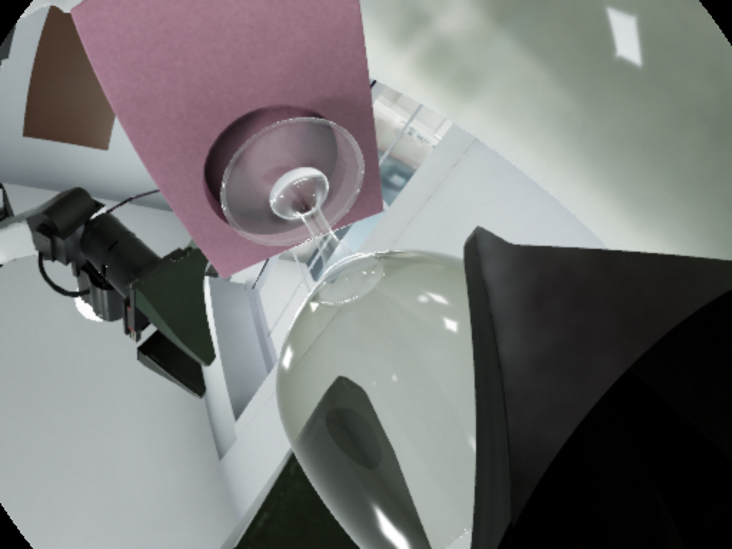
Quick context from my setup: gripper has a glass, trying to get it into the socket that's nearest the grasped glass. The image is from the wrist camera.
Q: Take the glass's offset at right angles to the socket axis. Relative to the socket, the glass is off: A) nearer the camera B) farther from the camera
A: B
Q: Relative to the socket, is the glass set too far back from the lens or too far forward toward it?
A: Too far back from the lens, 3.4 mm.
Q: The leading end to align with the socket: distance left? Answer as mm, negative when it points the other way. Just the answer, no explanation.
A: 4.6
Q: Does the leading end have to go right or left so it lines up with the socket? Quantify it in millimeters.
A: left, 4.6 mm
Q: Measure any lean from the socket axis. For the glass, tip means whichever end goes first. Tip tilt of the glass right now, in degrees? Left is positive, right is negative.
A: +3°
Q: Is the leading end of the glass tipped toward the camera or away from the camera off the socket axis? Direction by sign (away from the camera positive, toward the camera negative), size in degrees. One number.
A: -3
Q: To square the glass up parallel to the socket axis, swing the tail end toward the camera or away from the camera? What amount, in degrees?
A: toward, 3°
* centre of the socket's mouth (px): (277, 176)
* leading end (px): (295, 187)
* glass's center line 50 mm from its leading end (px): (354, 287)
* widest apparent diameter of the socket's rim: 148 px
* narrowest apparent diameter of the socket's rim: 124 px
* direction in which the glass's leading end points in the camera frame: [-0.46, -0.72, 0.52]
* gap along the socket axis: 7.0 mm
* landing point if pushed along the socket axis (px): (291, 178)
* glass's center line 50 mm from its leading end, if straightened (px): (343, 286)
